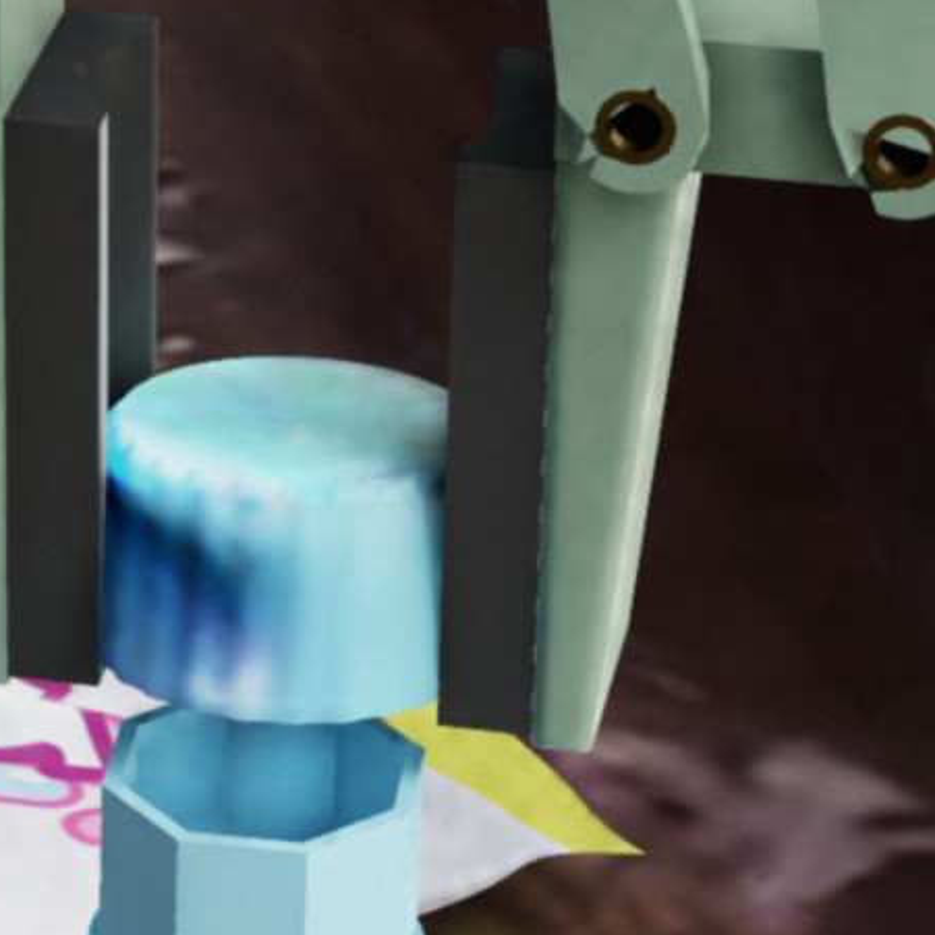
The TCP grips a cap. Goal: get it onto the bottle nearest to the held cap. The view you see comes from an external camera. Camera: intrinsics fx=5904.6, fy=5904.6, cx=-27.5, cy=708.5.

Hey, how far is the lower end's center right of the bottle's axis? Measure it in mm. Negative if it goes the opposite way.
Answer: 1
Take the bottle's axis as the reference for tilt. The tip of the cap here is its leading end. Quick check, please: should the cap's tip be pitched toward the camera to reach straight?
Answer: No
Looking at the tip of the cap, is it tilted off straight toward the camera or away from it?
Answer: Toward
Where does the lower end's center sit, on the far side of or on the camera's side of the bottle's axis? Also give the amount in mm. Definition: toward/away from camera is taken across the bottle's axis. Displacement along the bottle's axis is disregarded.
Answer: 8 mm to the far side
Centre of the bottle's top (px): (263, 766)
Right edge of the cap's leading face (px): (482, 654)
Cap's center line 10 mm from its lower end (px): (290, 532)
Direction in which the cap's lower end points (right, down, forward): [-0.02, 0.92, 0.40]
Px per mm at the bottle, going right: 12.5
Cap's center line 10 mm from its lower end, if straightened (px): (289, 538)
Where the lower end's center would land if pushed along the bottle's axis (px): (283, 715)
